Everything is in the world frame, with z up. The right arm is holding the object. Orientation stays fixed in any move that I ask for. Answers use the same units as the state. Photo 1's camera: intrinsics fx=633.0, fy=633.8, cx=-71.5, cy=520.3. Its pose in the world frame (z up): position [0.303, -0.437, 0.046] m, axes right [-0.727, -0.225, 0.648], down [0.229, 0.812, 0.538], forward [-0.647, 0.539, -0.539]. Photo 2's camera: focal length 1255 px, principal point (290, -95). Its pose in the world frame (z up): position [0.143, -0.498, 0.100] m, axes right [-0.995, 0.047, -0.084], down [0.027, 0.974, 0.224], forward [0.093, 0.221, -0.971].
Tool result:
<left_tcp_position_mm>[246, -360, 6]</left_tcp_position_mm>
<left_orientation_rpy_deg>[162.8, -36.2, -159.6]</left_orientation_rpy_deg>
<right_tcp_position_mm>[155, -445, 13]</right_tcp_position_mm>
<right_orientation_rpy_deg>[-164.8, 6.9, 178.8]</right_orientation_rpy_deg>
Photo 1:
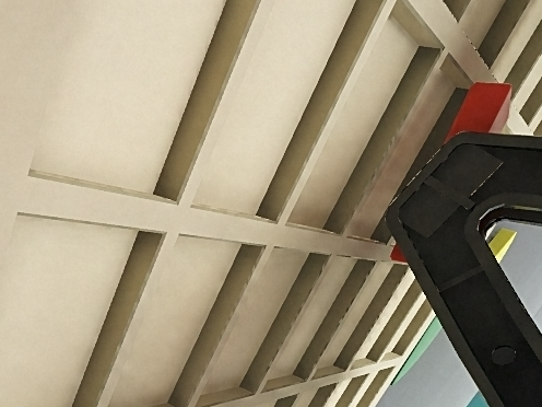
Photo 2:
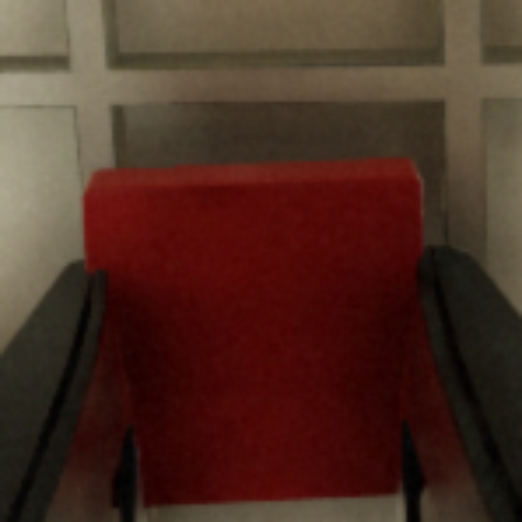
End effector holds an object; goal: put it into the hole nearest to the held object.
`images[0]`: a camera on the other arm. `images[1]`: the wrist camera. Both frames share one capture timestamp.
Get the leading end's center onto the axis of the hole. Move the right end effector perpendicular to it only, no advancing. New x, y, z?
[153, -447, 13]
